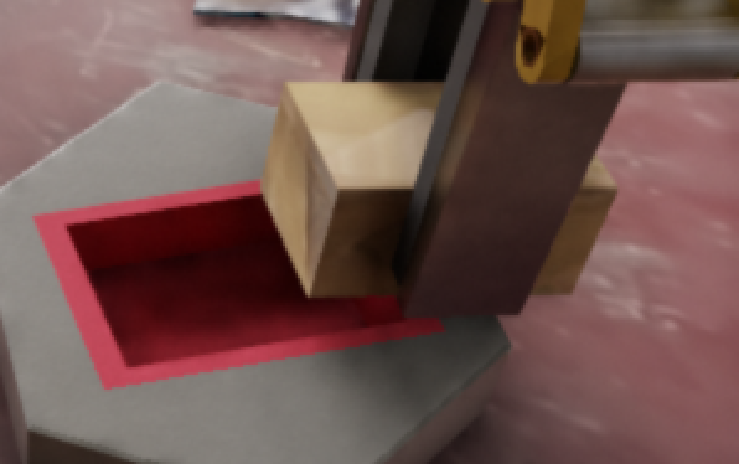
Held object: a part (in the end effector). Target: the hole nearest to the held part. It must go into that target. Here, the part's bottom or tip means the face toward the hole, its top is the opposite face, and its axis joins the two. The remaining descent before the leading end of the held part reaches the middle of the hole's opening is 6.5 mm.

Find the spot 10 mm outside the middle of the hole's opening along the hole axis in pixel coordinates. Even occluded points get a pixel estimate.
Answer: (236, 240)
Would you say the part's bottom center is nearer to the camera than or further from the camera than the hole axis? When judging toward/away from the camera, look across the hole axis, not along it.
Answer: Further
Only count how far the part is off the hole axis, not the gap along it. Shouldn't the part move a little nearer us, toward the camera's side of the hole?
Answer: Yes
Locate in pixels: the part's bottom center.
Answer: (409, 240)
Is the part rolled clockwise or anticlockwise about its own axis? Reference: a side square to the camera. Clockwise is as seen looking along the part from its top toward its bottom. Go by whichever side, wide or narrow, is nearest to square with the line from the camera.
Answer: Anticlockwise
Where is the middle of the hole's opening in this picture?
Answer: (231, 271)
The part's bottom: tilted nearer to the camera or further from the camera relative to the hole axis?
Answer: Nearer
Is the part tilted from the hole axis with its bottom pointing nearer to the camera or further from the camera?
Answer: Nearer
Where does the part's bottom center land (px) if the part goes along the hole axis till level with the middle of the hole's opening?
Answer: (403, 260)
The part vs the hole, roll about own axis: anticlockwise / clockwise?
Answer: Clockwise
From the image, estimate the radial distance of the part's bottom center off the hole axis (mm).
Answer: 34 mm
